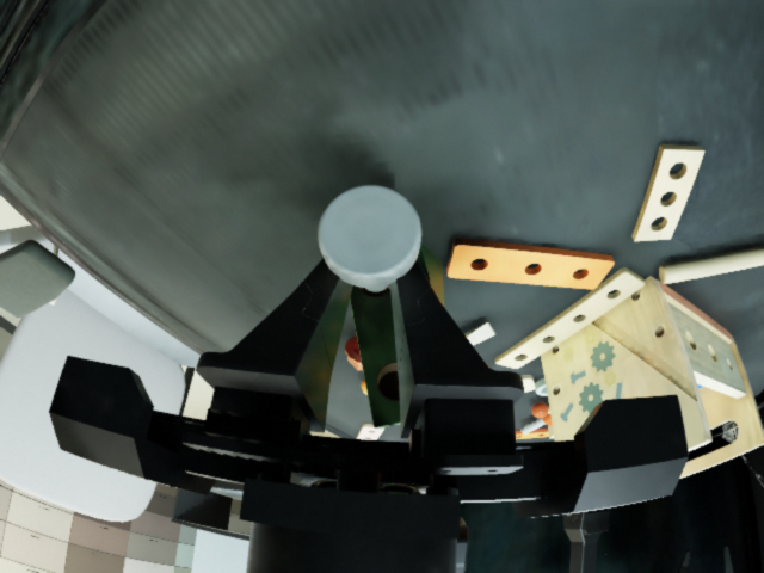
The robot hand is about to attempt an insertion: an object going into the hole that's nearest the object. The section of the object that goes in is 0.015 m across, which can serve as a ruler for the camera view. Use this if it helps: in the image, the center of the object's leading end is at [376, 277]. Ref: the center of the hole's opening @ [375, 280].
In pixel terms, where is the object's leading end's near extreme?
[376, 292]
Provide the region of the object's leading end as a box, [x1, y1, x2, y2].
[360, 262, 391, 292]
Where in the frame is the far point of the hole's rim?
[374, 264]
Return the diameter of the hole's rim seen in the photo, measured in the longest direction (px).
35 px
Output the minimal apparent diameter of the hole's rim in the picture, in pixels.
32 px
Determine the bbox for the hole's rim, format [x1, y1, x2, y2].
[357, 264, 393, 296]
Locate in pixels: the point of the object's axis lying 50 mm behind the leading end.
[369, 233]
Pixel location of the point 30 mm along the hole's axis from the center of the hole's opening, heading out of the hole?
[373, 249]
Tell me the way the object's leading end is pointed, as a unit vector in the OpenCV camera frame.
[0.03, 0.26, 0.97]
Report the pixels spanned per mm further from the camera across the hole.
2.1
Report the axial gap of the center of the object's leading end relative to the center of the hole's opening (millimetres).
2.6 mm
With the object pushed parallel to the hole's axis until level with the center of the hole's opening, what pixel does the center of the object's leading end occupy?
[376, 279]
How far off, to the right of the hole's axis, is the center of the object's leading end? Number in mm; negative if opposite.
0.3
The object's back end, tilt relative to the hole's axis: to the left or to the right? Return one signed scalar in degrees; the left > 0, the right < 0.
2
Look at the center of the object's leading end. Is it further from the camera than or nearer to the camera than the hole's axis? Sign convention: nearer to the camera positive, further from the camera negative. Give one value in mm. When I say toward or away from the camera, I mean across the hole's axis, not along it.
-0.2
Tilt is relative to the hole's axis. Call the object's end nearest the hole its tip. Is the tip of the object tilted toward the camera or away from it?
away
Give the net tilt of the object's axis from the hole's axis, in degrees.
7°
